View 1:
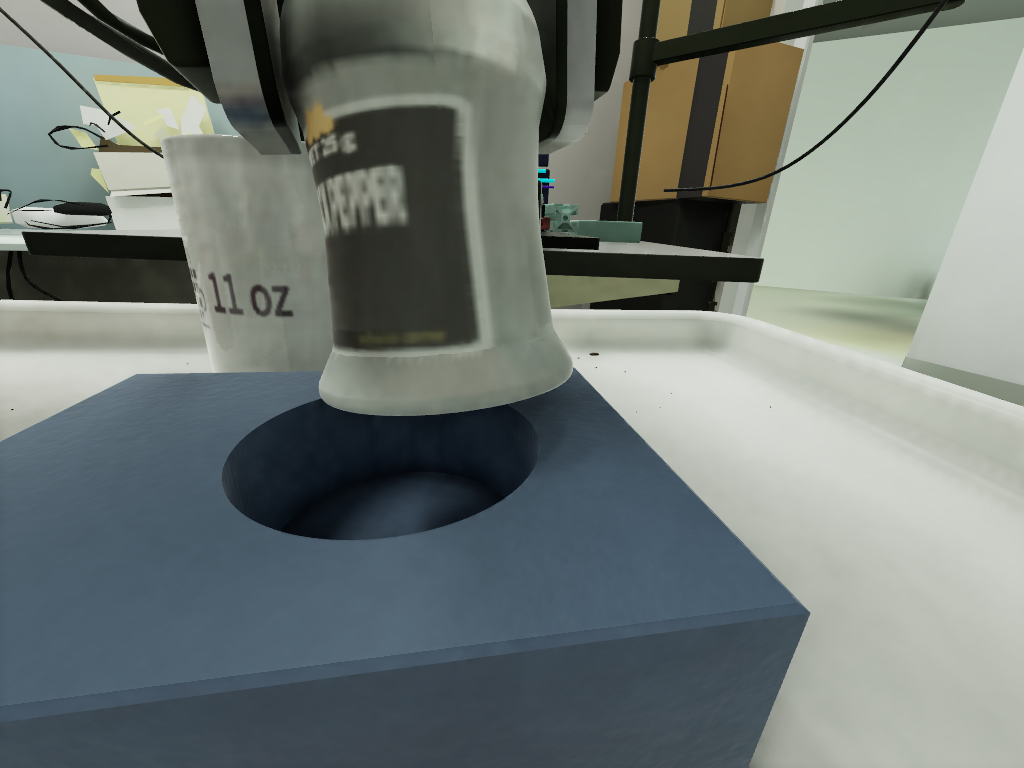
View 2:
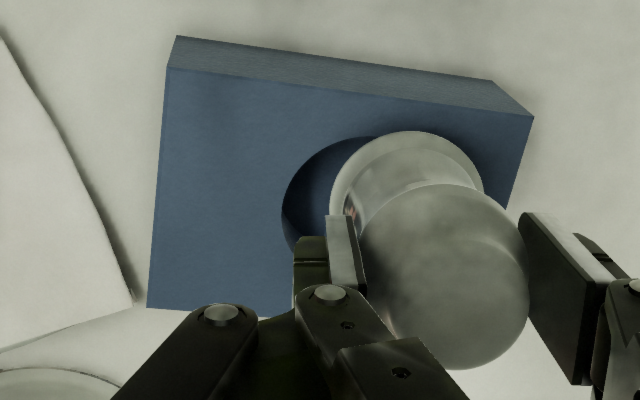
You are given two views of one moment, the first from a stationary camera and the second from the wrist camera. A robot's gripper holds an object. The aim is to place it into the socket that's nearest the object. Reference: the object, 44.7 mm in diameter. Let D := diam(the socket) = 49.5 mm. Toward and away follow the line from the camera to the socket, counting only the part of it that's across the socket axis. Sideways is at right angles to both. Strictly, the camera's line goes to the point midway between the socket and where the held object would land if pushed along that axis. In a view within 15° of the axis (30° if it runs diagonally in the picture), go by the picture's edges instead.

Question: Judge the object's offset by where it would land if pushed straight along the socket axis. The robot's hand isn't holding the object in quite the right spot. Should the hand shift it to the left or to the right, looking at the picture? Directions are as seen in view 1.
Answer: It should shift it to the left.
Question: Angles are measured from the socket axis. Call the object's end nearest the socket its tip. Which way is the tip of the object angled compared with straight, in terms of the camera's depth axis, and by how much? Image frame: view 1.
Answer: Toward the camera, 8°
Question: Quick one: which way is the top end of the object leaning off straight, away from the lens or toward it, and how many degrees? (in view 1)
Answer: Away from the lens, 8°
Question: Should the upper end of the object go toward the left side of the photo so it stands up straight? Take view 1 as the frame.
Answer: No
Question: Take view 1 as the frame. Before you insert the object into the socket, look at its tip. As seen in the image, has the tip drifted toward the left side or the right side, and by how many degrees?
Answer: The right side, 5 degrees
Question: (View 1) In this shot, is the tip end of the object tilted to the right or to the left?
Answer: It's tilted to the right.
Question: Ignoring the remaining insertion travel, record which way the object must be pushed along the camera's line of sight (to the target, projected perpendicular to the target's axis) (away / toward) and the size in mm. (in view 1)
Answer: Toward, 7.1 mm
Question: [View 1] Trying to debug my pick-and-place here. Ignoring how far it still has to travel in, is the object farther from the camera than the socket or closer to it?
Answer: Farther
